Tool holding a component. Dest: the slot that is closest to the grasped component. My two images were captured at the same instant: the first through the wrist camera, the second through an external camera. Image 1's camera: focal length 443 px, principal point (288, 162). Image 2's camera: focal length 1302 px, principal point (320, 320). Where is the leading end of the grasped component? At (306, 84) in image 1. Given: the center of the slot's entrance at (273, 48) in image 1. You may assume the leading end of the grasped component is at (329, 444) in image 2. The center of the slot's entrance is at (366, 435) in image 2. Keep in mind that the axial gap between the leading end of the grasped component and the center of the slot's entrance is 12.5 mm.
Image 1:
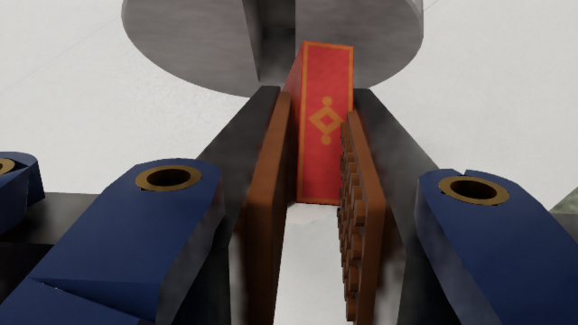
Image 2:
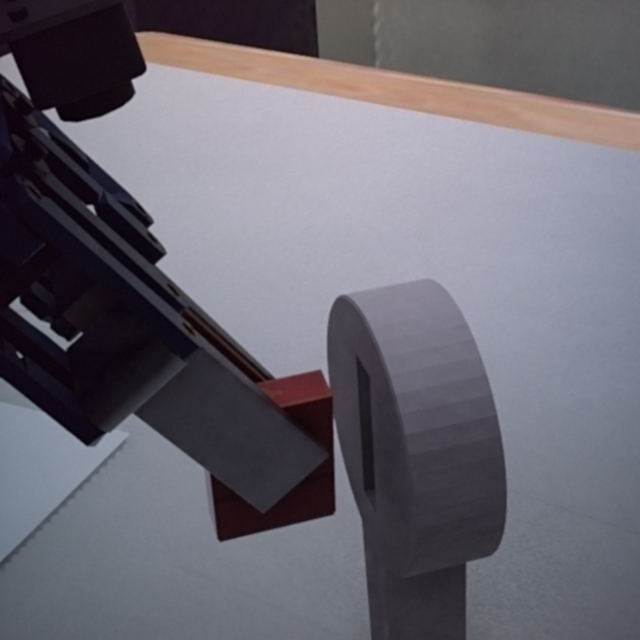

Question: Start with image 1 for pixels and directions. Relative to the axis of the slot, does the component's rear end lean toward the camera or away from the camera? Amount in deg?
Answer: Away, 0.7 degrees
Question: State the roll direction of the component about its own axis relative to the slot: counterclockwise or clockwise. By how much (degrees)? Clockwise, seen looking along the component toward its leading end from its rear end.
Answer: Clockwise, 10.4 degrees
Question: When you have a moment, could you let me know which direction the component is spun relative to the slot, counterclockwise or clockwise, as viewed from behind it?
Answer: Clockwise
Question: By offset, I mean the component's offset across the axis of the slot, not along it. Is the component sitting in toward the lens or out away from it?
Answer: in
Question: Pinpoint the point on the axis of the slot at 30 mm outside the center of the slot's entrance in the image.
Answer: (267, 159)
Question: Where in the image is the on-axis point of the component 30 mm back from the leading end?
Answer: (301, 207)
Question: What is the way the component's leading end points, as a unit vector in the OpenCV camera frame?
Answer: [0.05, -0.97, 0.22]
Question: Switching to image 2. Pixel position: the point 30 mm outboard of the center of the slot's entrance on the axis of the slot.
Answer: (256, 459)
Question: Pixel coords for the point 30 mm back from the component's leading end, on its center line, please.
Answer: (213, 470)
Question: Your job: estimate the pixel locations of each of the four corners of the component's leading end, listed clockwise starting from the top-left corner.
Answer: (321, 368), (333, 396), (336, 515), (325, 487)
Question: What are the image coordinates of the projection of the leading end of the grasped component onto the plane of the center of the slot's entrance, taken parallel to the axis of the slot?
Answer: (376, 434)
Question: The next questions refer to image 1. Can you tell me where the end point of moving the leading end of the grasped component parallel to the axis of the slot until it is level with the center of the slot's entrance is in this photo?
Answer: (308, 37)
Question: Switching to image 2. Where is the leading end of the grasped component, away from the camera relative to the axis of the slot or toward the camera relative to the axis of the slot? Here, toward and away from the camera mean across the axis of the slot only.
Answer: Toward
